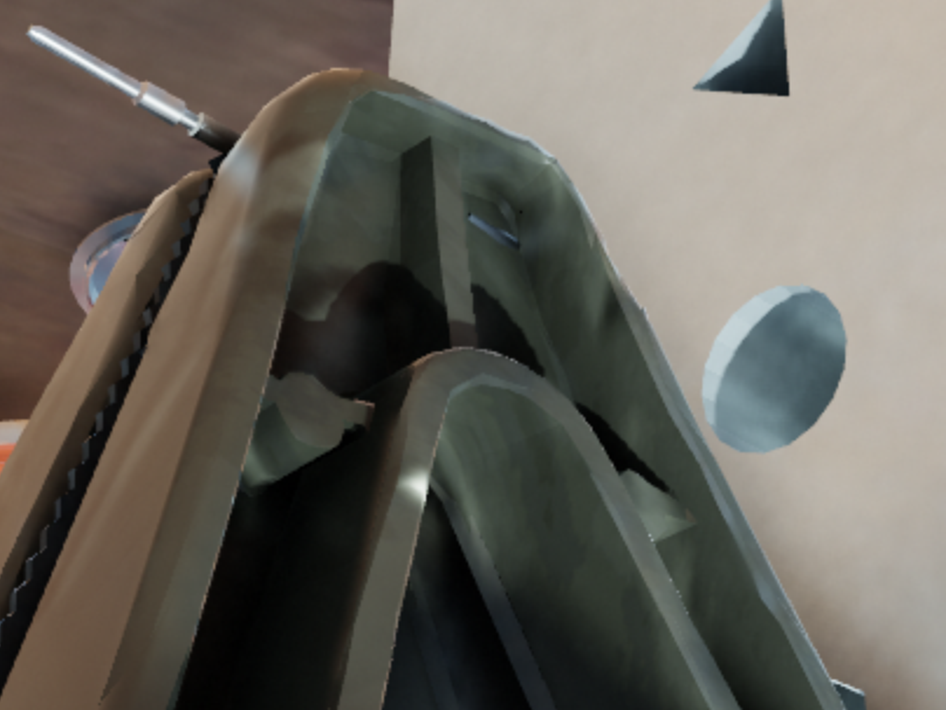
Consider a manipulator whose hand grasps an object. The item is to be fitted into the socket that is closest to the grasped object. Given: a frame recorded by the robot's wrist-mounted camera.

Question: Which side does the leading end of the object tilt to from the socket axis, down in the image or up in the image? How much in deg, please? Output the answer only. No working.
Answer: 1 degree down
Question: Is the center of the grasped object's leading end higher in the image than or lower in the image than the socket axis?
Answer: Lower
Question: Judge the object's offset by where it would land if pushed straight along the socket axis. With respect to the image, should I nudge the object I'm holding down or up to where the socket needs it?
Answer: up
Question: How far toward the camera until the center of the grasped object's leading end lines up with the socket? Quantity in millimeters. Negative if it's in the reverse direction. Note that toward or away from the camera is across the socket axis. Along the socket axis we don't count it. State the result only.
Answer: -4.3
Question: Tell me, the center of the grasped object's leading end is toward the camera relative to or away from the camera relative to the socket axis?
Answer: Toward
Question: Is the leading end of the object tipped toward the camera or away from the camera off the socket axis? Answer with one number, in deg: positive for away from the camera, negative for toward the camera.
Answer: -7
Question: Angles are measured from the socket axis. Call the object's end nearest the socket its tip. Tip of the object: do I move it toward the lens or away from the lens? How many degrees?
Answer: Away from the lens, 7°
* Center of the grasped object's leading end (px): (484, 287)
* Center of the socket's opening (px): (772, 367)
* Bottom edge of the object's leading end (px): (442, 359)
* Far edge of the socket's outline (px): (716, 337)
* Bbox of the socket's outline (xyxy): [701, 284, 846, 453]
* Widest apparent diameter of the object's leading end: 164 px
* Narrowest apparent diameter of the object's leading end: 83 px
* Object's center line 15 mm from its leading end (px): (204, 128)
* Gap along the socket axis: 21.8 mm
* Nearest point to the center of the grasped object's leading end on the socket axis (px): (472, 195)
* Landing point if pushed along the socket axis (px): (794, 455)
